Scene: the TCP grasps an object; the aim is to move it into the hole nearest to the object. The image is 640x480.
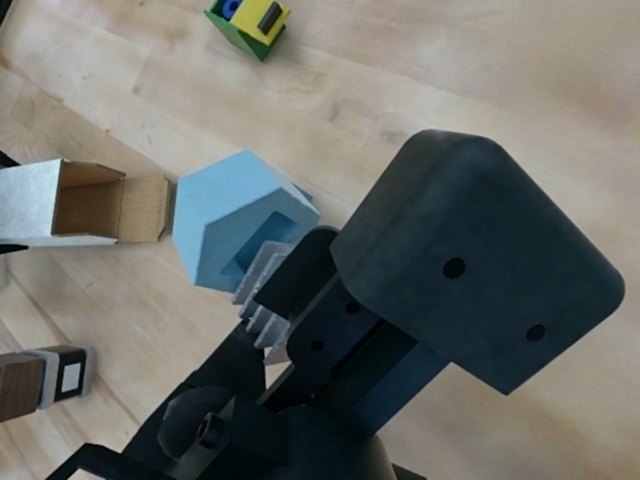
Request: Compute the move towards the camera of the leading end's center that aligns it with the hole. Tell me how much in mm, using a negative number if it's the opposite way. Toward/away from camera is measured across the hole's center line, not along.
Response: 14.0

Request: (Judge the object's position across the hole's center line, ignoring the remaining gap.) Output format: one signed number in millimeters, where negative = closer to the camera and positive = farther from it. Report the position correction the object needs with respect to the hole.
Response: -14.0

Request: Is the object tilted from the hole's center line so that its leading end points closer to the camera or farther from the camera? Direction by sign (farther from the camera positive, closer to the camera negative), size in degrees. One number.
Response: 3

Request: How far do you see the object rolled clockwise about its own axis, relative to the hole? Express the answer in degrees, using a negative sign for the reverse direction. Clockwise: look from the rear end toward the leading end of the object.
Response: -14

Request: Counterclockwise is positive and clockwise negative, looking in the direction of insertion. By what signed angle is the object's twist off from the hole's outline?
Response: +14°
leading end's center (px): (263, 273)
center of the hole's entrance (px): (261, 248)
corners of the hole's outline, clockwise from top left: (275, 209), (301, 225), (250, 282), (218, 273)
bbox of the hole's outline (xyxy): [218, 209, 301, 282]
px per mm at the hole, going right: 2.0
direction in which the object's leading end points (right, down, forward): [-0.54, -0.59, 0.59]
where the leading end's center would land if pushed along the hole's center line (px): (260, 268)
